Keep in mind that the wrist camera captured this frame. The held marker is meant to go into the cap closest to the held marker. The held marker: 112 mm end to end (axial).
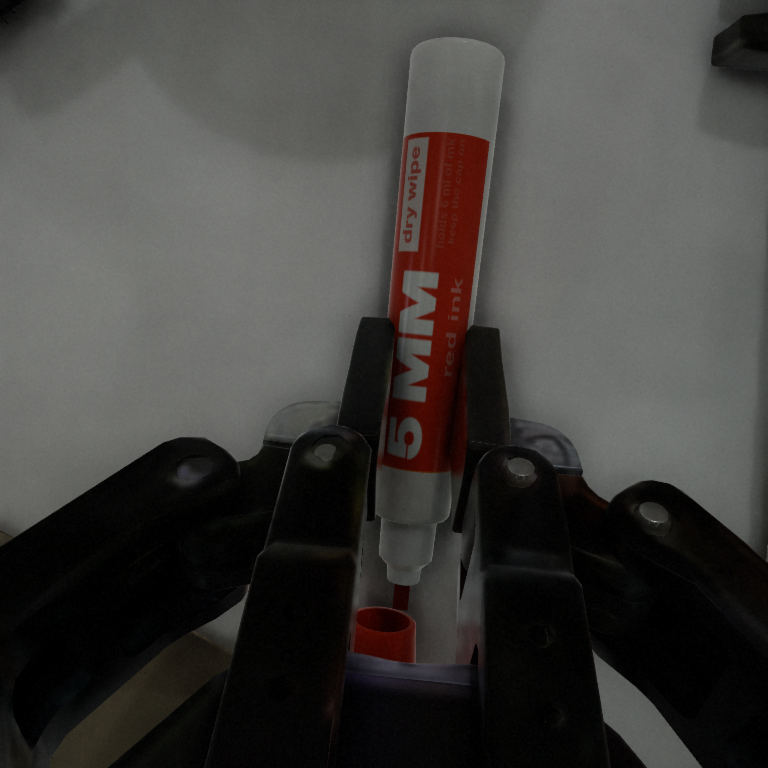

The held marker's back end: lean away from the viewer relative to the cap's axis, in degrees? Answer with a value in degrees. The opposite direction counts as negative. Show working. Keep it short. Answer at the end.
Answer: If it were straight, the held marker would be seen about 68° from end-on
It's seen about 66° from end-on
Its back end leans 68 - 66 = 2° toward the viewer, so its leading end points away from the viewer
Answer: -2
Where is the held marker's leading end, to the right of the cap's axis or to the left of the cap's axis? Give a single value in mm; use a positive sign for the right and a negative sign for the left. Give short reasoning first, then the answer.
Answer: Leading end at [400, 606], cap at [382, 619]
Gap along the axis ≈ 5.4 mm
Pushed straight in, it lands at [397, 631]
Its miss has a component of 16.2 px to the right
Scale that way ≈ 4.67 px/mm
Offset = 16.2 / 4.67 = 3.5 mm
Answer: 3.5
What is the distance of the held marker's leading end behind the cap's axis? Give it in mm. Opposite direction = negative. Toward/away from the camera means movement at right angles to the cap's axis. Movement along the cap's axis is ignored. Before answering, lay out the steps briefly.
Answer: Leading end at [400, 606], cap at [382, 619]
Gap along the axis ≈ 5.4 mm
Pushed straight in, it lands at [397, 631]
Its miss has a component of 9.8 px toward the viewer
Scale that way ≈ 1.98 px/mm
Offset = 9.8 / 1.98 = 4.9 mm
Answer: -4.9
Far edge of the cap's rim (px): [383, 608]
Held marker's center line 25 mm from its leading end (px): [412, 490]
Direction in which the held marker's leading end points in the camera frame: [-0.10, 0.99, 0.11]
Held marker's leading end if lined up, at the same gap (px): [384, 595]
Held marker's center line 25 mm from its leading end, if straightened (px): [412, 490]
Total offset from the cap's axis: 6.0 mm
